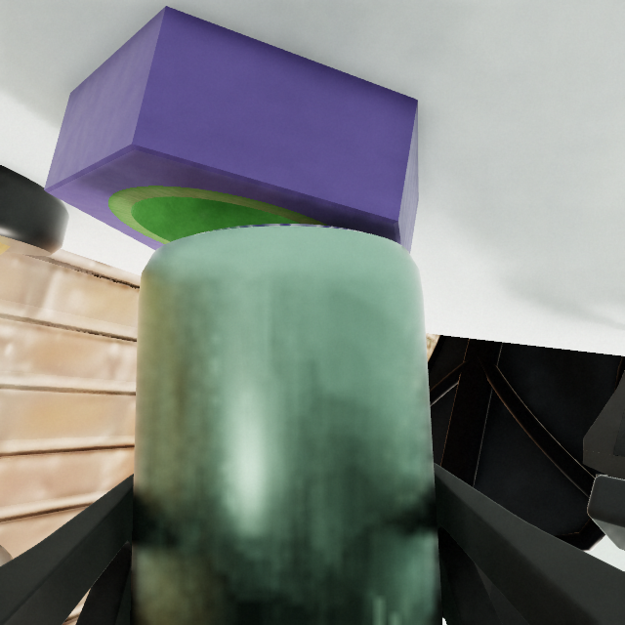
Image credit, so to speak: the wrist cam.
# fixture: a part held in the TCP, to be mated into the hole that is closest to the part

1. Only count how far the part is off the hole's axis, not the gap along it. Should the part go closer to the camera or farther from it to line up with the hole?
Farther

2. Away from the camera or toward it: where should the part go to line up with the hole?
Away from it

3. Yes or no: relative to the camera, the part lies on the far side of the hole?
No

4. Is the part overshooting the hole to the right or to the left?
right

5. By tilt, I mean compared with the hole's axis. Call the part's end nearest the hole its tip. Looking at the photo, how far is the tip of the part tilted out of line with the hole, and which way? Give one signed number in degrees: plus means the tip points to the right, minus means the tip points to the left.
-12°

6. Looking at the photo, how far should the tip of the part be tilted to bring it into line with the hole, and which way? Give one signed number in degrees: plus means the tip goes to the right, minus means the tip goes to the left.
12°
